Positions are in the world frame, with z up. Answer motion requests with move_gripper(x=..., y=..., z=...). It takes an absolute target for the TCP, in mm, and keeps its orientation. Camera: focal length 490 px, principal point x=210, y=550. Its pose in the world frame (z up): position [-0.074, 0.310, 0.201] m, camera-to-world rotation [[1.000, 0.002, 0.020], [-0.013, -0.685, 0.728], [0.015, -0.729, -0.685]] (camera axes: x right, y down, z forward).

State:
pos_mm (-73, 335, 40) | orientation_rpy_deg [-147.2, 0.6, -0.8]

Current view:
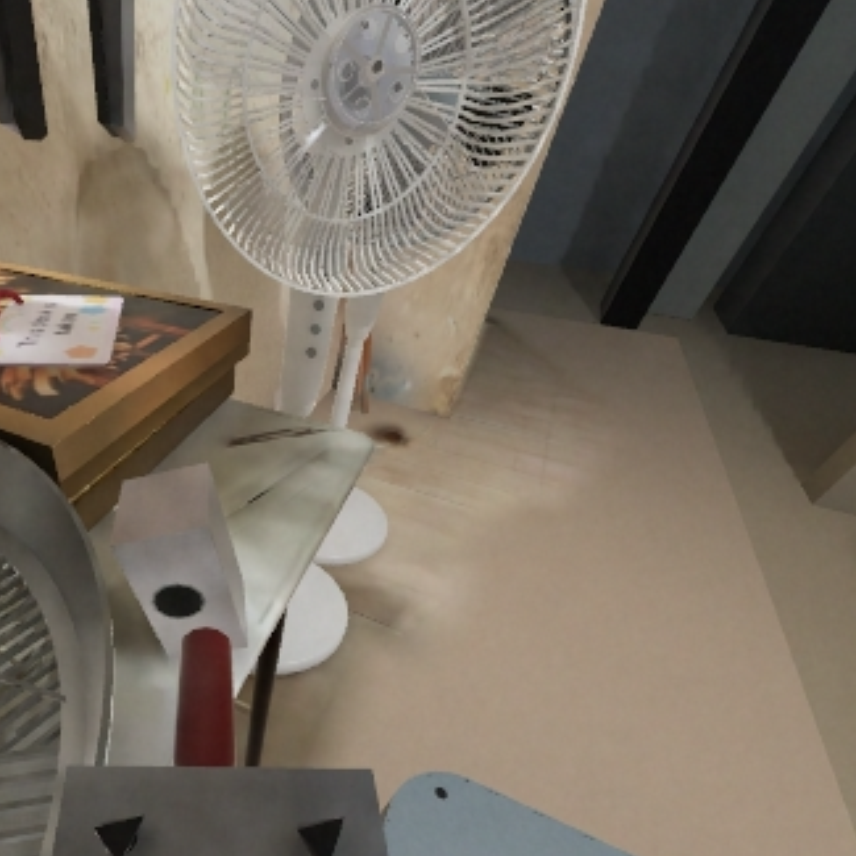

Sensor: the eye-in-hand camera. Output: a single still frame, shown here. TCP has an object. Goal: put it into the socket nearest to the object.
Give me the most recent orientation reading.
[-147.2, 0.6, -0.8]
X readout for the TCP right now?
-73
